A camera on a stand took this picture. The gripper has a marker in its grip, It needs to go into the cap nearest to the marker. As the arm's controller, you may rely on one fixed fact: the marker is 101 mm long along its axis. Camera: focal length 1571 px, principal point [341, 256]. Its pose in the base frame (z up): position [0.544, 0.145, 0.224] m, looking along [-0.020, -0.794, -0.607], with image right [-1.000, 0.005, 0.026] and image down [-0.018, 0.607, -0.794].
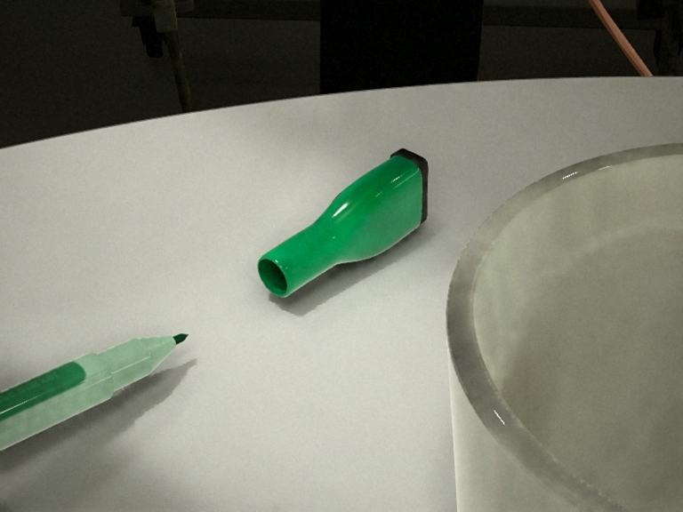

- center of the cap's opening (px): [272, 276]
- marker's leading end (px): [189, 334]
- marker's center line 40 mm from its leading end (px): [38, 403]
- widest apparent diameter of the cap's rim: 40 px
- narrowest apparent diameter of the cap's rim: 21 px
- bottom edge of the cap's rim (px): [284, 293]
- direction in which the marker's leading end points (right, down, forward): [0.67, -0.31, 0.67]
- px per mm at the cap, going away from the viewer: 2.4
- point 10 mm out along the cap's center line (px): [240, 298]
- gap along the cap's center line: 24.9 mm
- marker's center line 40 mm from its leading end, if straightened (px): [38, 432]
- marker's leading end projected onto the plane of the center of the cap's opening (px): [272, 279]
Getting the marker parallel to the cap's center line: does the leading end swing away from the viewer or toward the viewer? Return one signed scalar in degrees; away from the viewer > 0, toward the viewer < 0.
-9
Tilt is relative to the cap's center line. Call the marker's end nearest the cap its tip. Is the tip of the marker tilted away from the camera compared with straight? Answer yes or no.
yes
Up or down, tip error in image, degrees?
Down 7°
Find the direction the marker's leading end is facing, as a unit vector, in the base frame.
[-0.68, -0.72, -0.15]
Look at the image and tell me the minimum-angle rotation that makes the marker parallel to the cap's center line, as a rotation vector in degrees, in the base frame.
[-8, 8, 0]
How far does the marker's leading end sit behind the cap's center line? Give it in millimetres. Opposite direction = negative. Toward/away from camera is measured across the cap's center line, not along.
0.6
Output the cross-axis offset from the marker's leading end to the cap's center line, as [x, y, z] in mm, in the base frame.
[0.0, 0.1, 0.7]
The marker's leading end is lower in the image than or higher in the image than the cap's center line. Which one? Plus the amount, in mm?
lower, 0.4 mm
